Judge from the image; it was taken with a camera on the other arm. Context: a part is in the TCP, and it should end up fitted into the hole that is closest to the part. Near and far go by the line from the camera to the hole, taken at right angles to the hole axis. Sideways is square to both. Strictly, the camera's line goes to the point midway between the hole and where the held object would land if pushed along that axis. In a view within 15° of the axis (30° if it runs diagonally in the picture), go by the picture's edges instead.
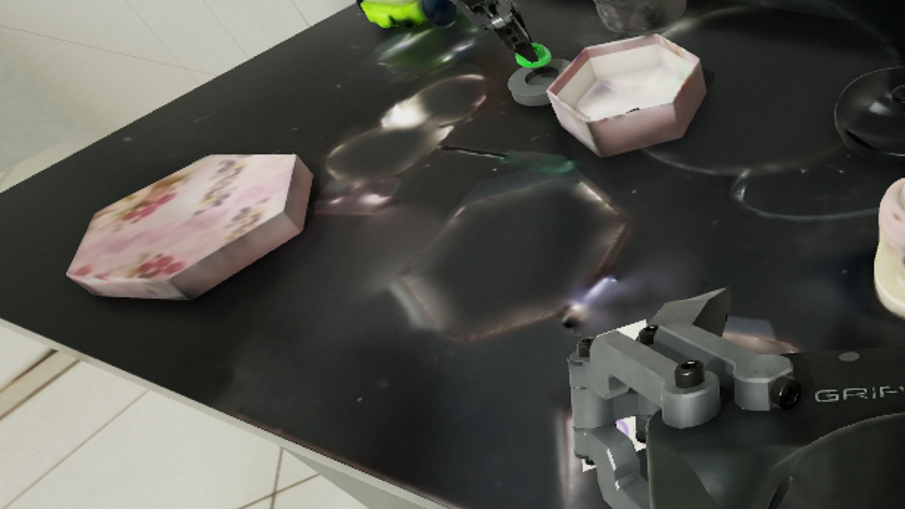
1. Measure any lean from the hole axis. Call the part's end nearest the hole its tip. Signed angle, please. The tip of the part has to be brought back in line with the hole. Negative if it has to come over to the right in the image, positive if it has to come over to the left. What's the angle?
-11°

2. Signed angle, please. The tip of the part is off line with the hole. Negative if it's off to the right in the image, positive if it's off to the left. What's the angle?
11°

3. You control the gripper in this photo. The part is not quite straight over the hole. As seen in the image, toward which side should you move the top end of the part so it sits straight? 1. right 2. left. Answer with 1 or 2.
2
